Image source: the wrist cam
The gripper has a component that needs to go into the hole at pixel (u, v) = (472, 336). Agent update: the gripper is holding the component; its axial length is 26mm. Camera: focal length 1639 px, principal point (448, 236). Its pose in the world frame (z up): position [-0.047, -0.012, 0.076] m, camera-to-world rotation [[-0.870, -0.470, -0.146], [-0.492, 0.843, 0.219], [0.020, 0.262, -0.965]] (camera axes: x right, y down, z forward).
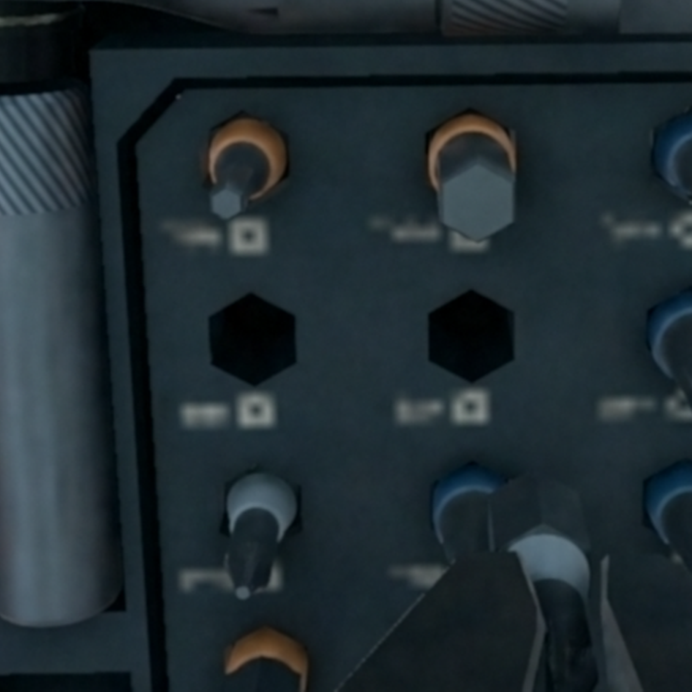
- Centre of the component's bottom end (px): (532, 512)
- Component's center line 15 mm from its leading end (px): (549, 615)
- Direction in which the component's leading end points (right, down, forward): [-0.02, -0.27, 0.96]

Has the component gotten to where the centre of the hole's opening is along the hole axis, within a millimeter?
No
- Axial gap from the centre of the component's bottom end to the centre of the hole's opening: 19.2 mm
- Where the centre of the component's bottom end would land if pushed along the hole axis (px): (516, 414)
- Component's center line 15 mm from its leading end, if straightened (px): (549, 613)

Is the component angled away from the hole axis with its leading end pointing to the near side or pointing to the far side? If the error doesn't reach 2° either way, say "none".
none

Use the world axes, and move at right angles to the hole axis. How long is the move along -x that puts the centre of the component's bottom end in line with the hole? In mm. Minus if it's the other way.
-6.6

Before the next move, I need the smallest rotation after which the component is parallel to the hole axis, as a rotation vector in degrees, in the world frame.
[0, 0, 0]

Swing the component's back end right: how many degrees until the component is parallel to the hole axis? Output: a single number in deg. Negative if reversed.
0

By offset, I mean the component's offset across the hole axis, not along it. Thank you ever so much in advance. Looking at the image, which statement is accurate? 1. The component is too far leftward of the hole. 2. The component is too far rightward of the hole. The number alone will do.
2

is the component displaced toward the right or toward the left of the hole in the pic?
toward the right

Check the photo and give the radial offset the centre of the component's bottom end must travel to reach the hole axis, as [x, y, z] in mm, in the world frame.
[6.6, -4.2, 0.0]

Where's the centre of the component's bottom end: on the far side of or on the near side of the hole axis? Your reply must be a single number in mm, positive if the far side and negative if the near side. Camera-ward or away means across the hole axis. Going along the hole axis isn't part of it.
7.3
